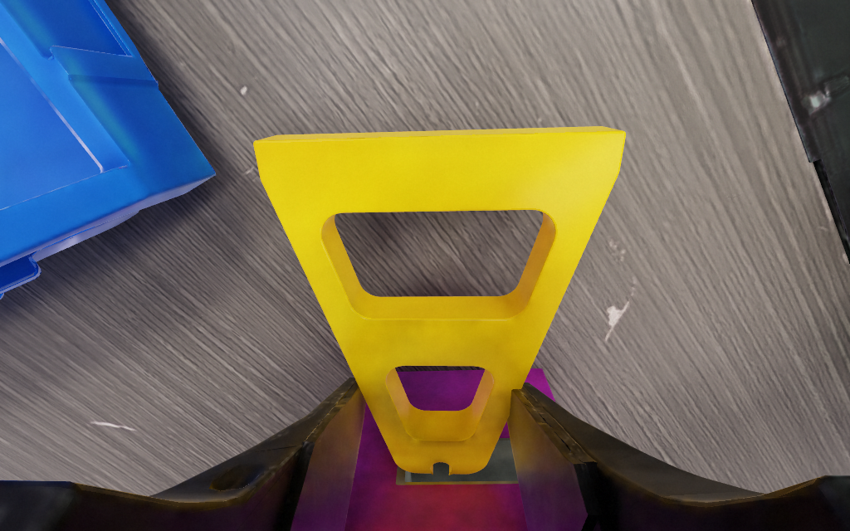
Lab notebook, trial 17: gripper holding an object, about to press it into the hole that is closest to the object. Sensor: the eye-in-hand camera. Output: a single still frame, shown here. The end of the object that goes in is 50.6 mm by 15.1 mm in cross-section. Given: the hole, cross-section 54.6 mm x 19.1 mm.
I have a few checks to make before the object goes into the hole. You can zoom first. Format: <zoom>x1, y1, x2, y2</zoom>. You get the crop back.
<zoom>190, 31, 690, 531</zoom>
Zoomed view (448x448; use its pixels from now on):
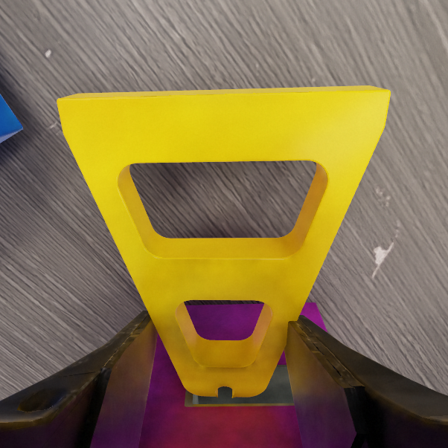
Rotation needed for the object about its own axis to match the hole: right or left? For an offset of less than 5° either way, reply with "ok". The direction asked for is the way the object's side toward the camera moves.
ok
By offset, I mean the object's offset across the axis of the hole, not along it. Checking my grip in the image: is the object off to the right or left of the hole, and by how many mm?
Left, 13.0 mm
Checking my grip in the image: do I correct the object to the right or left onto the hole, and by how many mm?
Right, 13.0 mm
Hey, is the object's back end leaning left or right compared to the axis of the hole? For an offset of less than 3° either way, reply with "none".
none
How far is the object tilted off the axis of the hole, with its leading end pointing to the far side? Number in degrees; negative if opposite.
1
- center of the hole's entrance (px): (254, 384)
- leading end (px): (225, 382)
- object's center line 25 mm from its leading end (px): (224, 341)
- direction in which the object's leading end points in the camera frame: [0.03, 0.91, 0.41]
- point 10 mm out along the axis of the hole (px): (254, 368)
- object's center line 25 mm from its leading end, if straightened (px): (223, 340)
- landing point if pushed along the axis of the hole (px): (225, 385)
